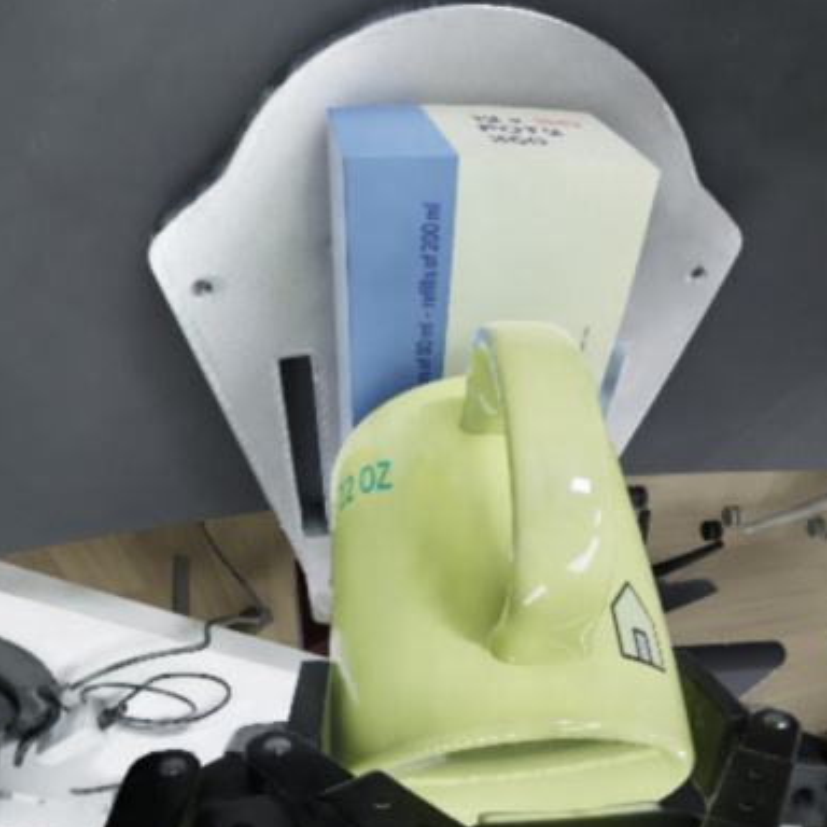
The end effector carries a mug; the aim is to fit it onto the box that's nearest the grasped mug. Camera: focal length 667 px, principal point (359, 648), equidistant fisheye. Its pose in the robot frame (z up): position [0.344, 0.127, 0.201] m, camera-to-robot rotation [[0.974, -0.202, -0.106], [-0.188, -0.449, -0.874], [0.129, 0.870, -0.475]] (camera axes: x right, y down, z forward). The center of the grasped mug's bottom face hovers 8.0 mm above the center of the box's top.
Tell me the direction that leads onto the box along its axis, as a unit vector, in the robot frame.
[0.00, 0.00, -1.00]
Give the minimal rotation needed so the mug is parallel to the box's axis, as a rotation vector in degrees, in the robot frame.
[2, 7, 0]
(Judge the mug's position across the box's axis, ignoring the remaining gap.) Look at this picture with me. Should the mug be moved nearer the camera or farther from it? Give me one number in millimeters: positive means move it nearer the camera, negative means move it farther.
-3.6 mm
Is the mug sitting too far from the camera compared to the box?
No
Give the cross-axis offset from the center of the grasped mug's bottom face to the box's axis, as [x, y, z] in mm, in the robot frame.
[-0.2, -3.7, 0.0]
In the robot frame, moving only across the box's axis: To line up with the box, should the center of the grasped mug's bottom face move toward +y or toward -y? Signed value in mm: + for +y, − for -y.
-3.7
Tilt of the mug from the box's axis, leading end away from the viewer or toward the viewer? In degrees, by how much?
Away, 3°
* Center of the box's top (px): (469, 474)
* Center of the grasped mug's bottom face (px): (475, 485)
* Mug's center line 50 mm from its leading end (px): (495, 629)
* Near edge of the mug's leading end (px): (440, 376)
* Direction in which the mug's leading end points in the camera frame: [0.00, -0.87, 0.49]
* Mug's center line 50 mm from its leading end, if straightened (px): (518, 629)
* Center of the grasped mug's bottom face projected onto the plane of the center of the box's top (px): (469, 466)
